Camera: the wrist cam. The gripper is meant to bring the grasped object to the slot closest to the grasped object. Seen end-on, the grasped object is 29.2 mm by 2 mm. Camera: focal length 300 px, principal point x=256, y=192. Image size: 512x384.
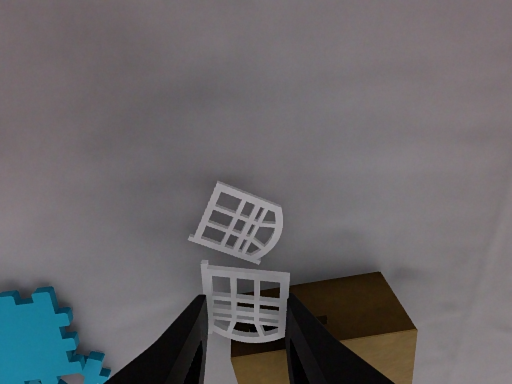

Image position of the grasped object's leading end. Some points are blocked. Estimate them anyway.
x=246, y=340

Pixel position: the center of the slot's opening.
x=288, y=325

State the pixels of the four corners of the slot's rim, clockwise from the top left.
x=248, y=327, x=326, y=315, x=328, y=323, x=249, y=336

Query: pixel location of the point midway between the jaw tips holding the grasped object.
x=246, y=307

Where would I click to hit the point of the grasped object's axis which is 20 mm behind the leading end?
x=245, y=299

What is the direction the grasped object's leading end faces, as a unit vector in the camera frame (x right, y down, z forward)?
[0.00, 0.91, 0.42]

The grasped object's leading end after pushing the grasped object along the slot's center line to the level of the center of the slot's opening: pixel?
x=247, y=345

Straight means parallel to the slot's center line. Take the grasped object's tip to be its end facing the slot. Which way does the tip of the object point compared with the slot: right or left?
Left

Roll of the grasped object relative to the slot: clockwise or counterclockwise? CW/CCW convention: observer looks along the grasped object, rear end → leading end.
Clockwise

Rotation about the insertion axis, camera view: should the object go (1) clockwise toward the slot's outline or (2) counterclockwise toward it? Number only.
2

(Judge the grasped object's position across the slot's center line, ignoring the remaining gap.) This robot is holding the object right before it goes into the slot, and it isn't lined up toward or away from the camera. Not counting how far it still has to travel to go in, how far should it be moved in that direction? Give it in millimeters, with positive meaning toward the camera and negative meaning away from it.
-4 mm

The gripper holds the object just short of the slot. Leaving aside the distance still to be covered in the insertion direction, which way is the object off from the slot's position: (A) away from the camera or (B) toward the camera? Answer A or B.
B

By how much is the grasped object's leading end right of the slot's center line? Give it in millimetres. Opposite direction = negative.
-17

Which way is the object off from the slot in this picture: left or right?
left

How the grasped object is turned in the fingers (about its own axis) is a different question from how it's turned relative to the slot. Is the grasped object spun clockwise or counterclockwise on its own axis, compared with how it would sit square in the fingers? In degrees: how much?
10 degrees clockwise

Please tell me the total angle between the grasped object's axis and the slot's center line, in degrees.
10
